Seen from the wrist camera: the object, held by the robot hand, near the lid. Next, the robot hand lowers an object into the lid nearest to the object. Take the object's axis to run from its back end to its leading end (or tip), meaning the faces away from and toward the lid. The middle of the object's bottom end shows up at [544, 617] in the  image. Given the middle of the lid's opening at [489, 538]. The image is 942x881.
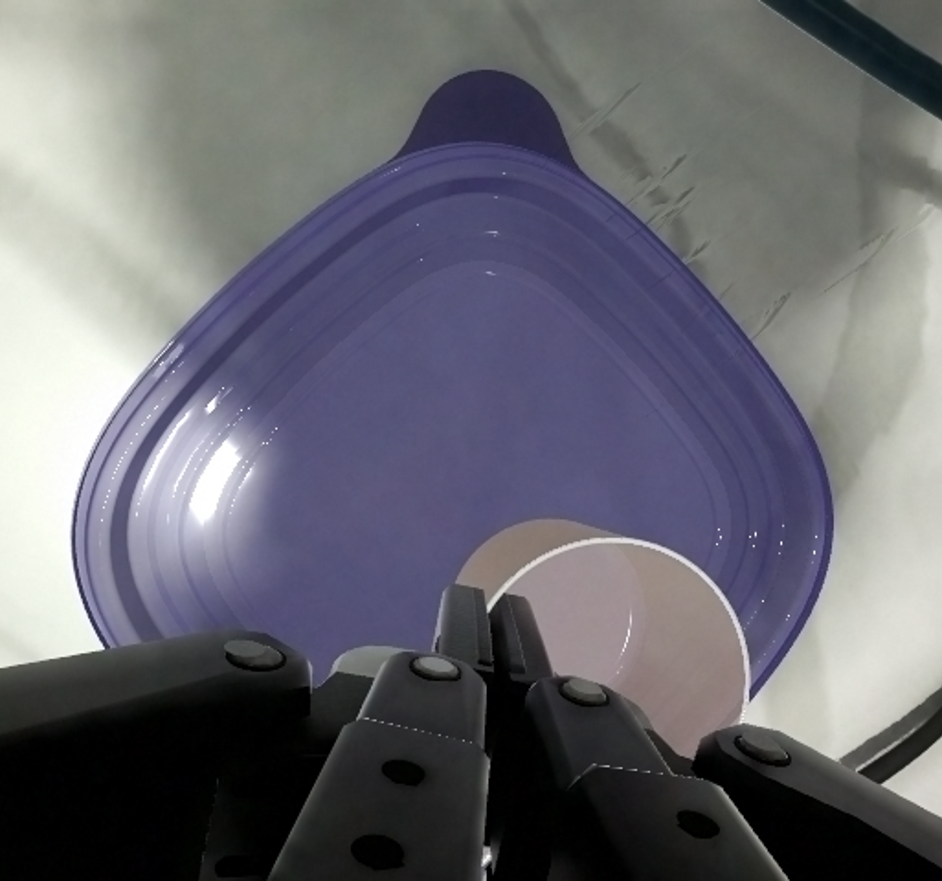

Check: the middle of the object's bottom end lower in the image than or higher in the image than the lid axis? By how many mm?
lower, 14 mm
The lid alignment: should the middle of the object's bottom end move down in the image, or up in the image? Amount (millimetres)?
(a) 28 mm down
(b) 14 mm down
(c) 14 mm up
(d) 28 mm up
c
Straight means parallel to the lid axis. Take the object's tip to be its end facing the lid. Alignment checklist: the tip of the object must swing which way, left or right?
left
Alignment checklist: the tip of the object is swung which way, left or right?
right
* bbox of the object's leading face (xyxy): [447, 519, 638, 714]
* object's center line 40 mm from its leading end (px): [595, 672]
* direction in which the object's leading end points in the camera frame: [-0.16, -0.01, 0.99]
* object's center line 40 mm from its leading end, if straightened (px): [602, 682]
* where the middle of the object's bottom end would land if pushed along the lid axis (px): [523, 593]
